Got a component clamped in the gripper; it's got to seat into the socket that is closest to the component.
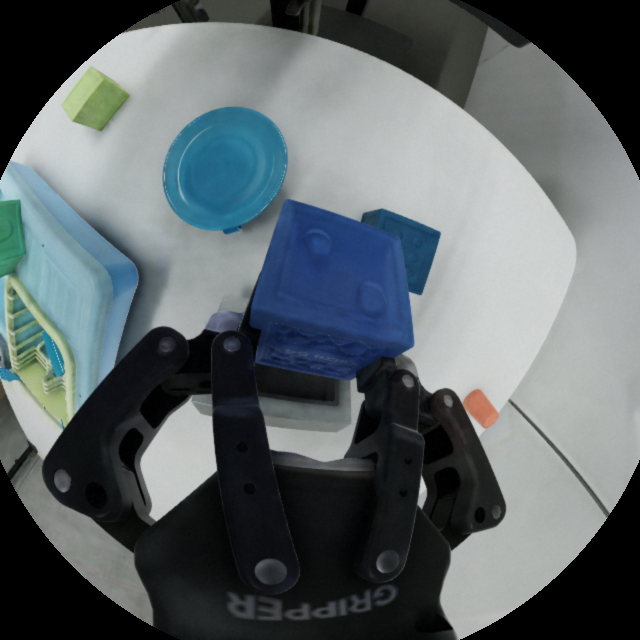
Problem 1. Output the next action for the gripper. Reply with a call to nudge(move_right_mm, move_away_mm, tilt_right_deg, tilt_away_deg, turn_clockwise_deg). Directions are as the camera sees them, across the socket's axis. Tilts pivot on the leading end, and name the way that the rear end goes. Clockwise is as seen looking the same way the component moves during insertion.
nudge(0.9, 0.7, -6, 8, -1)
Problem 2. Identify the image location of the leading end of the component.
(306,324)
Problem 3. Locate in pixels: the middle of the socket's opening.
(295,358)
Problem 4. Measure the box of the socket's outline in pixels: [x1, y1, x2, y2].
[248, 318, 334, 401]
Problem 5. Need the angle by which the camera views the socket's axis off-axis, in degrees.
29 deg
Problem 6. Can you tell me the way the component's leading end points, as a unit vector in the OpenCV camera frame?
[-0.31, 0.43, 0.85]
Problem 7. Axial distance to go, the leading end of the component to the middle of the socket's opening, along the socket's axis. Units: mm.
40.4 mm
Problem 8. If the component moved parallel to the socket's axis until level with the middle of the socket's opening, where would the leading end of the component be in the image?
(294,358)
